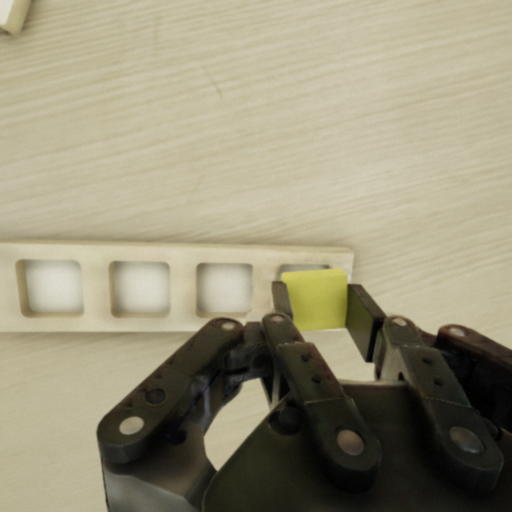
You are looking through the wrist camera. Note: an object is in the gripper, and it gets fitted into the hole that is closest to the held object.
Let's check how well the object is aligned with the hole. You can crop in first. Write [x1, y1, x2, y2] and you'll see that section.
[220, 220, 370, 370]
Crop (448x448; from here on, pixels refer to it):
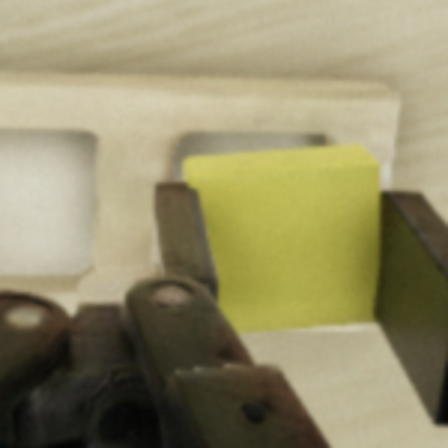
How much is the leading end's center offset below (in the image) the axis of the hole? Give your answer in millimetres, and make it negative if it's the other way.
-9
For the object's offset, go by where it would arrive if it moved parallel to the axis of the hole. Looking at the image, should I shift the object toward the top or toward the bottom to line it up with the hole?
Shift it toward the bottom of the image.
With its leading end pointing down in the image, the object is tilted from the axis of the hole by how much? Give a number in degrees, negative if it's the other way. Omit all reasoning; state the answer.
-2
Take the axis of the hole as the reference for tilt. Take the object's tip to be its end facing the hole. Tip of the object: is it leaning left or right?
Right.
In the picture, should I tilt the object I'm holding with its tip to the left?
Yes
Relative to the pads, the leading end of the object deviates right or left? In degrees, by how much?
0°
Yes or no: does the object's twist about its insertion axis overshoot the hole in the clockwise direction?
No
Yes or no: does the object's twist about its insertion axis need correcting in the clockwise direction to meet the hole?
Yes
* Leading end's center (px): [275, 227]
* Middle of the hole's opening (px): [252, 214]
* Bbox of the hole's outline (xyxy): [165, 130, 341, 293]
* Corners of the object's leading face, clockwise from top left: [181, 155], [363, 141], [364, 296], [190, 310]
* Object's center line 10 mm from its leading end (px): [286, 249]
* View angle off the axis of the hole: 24°
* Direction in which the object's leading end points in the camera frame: [-0.03, -0.25, 0.97]
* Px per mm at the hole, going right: 4.6
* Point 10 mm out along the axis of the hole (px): [264, 230]
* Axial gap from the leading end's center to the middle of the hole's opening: 32 mm
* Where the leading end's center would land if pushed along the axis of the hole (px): [233, 174]
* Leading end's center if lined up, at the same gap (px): [296, 273]
